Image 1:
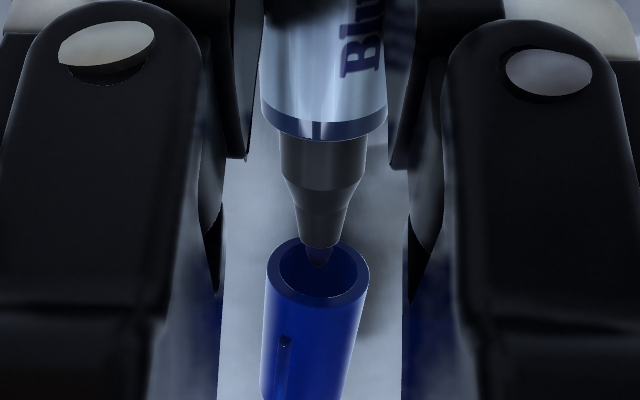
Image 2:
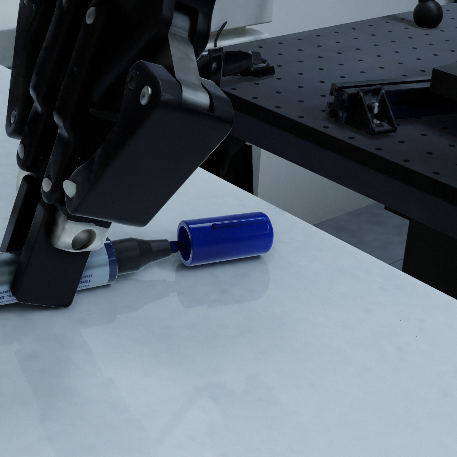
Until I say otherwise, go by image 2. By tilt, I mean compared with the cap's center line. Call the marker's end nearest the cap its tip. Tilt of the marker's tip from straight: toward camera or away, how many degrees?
Away, 3.9°

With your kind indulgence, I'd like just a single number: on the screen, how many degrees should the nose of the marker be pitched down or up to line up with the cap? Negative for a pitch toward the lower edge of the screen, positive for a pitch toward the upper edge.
-2.4°

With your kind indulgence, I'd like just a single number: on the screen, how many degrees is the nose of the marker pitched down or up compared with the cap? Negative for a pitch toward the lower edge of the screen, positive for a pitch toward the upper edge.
+2.4°
